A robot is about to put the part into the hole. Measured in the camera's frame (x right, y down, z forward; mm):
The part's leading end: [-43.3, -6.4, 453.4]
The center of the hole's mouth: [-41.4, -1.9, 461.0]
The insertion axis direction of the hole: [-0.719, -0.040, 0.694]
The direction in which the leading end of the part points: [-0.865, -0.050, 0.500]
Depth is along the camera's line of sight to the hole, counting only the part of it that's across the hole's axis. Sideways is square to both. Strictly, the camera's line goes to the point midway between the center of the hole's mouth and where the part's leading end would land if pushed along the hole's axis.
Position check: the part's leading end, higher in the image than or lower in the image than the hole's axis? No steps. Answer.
Higher
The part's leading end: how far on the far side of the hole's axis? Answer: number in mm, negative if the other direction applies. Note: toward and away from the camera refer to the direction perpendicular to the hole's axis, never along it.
-7
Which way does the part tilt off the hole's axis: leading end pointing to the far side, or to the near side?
Near side
